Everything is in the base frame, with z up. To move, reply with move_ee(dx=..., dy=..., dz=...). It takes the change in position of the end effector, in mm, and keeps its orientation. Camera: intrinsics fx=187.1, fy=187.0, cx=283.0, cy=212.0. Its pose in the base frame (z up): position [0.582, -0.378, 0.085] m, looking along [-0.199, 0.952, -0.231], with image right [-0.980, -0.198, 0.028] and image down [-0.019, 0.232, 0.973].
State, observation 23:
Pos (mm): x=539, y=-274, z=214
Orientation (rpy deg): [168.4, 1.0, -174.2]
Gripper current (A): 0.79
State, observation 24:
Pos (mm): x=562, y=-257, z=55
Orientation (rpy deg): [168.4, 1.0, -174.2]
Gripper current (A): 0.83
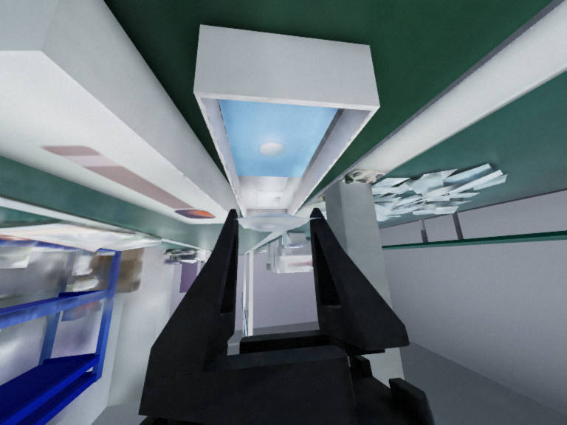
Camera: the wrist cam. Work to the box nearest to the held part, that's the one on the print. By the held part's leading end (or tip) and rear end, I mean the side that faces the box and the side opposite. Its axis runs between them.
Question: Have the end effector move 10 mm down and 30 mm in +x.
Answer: move_ee(dx=30, dy=0, dz=-10)

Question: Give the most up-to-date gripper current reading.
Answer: 0.83 A
